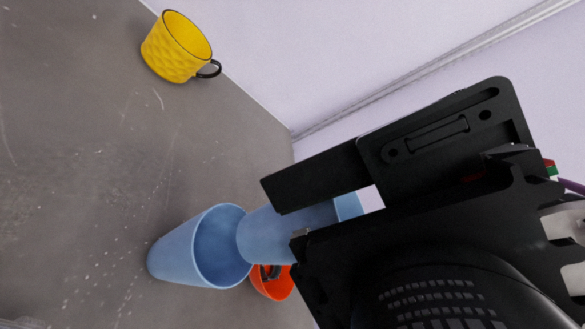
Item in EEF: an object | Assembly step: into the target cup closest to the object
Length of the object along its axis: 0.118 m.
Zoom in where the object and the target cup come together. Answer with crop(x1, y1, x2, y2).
crop(130, 29, 430, 329)
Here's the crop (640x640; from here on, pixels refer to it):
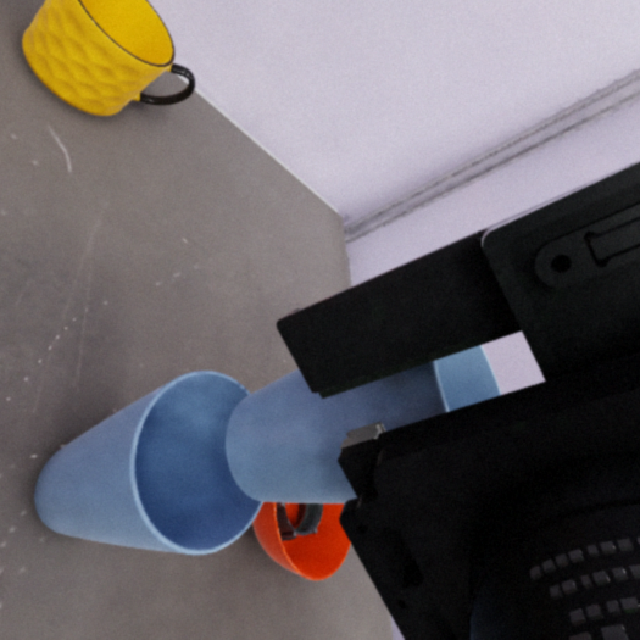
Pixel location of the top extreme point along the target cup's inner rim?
(205, 373)
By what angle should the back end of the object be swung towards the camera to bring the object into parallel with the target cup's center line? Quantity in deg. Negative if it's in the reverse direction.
-1.1
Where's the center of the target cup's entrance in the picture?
(213, 453)
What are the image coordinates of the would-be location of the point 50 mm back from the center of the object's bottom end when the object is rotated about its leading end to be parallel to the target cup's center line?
(341, 426)
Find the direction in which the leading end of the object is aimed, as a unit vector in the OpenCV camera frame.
[-0.81, 0.36, 0.47]
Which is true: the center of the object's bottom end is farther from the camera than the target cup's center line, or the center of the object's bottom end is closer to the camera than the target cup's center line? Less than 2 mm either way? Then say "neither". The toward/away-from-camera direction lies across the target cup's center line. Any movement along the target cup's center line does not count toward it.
Farther
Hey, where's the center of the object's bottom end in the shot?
(266, 444)
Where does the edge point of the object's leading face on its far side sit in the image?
(299, 436)
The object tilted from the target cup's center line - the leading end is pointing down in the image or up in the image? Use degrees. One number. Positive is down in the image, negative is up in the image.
+0.8
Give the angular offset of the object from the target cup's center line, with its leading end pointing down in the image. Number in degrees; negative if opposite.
+0.8
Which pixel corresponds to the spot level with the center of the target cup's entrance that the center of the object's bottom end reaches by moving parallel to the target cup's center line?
(245, 448)
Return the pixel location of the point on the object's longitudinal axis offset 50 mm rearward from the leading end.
(340, 425)
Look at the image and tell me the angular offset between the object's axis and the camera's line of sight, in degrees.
45.2°
